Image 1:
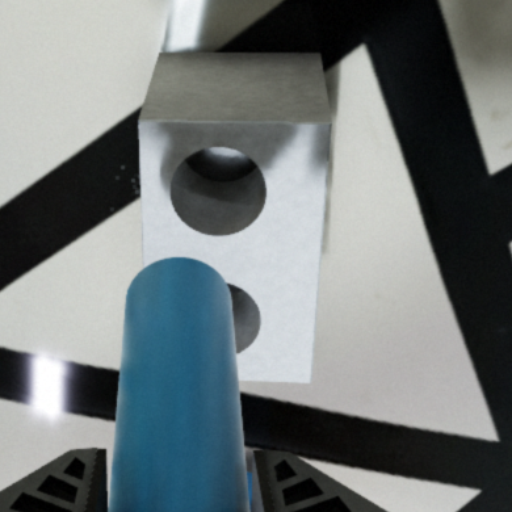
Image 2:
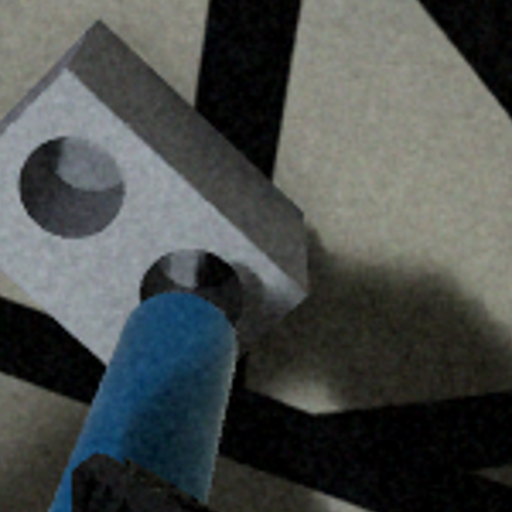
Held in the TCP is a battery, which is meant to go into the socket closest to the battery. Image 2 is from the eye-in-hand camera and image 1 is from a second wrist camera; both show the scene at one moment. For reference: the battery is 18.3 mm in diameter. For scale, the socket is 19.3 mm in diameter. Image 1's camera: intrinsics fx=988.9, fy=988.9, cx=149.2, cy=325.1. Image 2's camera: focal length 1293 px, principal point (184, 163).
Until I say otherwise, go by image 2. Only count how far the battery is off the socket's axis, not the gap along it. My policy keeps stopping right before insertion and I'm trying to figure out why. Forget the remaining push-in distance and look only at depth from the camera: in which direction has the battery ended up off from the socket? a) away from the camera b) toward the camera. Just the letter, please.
b

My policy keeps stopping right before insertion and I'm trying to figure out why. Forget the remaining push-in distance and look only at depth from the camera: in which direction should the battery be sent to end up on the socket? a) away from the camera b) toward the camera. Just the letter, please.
a

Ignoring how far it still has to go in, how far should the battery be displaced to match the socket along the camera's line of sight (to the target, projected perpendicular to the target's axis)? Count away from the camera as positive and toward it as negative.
+7.2 mm

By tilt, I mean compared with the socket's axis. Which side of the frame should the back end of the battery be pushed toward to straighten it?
Right

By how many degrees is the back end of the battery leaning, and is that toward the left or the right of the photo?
3.7°, toward the left.

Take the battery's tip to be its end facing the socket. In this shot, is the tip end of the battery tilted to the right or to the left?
It's tilted to the right.

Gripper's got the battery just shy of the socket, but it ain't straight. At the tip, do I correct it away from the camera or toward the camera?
Away

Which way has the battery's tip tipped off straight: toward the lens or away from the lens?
Toward the lens, by 2.6°.

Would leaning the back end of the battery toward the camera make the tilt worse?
No
